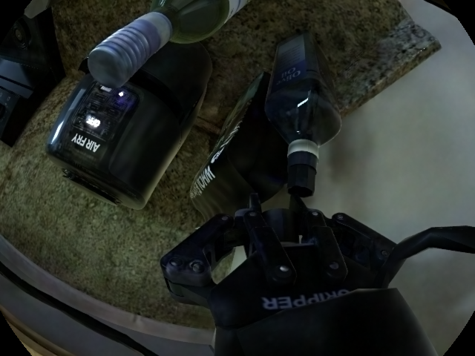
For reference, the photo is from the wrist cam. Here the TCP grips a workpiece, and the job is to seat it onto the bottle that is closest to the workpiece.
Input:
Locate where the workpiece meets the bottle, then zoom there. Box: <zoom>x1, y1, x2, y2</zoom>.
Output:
<zoom>220, 170, 330, 280</zoom>
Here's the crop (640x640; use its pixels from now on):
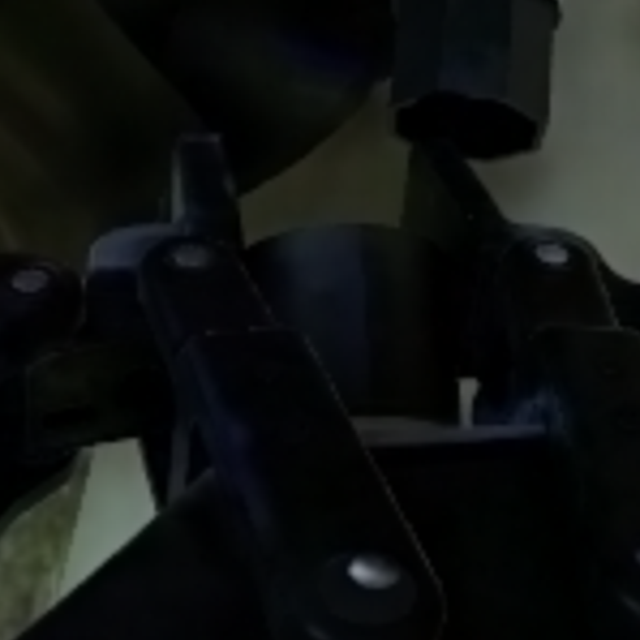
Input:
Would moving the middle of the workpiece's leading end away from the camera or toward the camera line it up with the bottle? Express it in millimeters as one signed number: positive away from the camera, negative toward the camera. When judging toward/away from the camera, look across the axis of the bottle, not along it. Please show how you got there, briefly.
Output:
Leading end at [334, 272], bottle at [466, 129]
Gap along the axis ≈ 27.2 mm
Pushed straight on, it lands at [360, 101]
Its miss has a component of 15.9 px toward the camera
Scale that way ≈ 2.75 px/mm
Offset = 15.9 / 2.75 = 5.8 mm
Final answer: 5.8
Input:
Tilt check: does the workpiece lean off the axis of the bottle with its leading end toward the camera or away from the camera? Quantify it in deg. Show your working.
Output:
If it were straight, the workpiece would be seen about 74° from end-on
It's seen about 66° from end-on
Its back end leans 74 - 66 = 8° toward the camera, so its leading end points away from the camera
Final answer: Away, 8°
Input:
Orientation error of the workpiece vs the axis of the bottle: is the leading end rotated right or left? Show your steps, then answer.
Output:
Leading end at [334, 272]
10 mm back along its center line: [338, 337]
If it were straight, that would be at [323, 339]
The difference has a component of 15.1 px right
At about 7.12 px/mm, that's 15.1 / 7.12 = 2.1 mm
Its back end leans asin(2.1 / 10) = 12° that way, so its leading end points left
Final answer: Left
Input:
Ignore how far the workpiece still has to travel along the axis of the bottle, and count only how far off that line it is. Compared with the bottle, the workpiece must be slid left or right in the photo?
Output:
Right
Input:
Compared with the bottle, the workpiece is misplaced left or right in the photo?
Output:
Left
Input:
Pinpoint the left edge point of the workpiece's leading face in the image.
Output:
[222, 278]
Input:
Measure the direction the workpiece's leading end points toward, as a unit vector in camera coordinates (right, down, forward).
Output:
[0.04, -0.81, 0.59]
